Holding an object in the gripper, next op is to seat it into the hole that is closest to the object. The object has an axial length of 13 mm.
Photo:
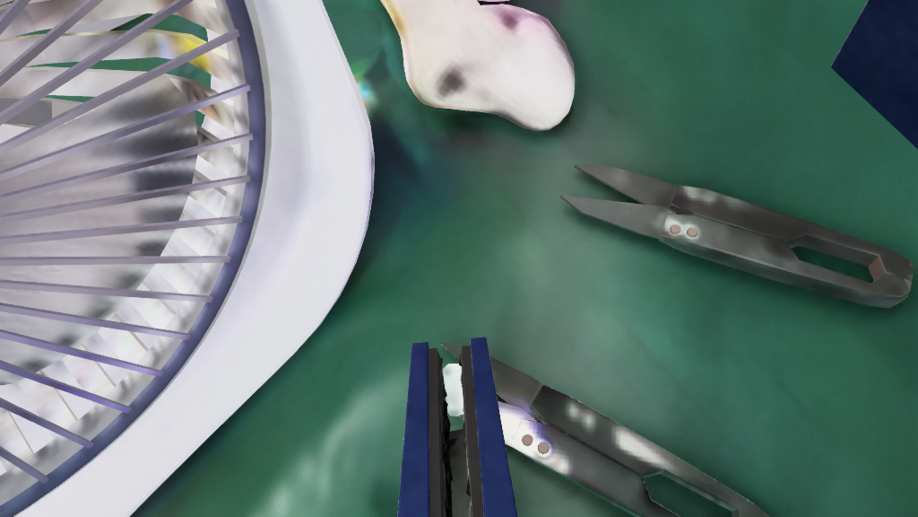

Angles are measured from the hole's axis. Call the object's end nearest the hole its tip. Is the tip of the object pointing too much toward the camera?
Yes
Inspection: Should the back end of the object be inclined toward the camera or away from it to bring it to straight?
The back end should be inclined 12.6° toward the camera.
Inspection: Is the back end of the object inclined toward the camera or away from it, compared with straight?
The back end is inclined 12.6° away from the camera.
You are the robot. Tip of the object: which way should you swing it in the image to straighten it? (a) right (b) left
a
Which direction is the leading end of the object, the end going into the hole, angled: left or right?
left
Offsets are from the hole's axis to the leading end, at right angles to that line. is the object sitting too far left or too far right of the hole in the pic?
too far right
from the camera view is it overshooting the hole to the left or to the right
to the right
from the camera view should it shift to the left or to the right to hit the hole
to the left
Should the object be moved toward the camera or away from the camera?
toward the camera
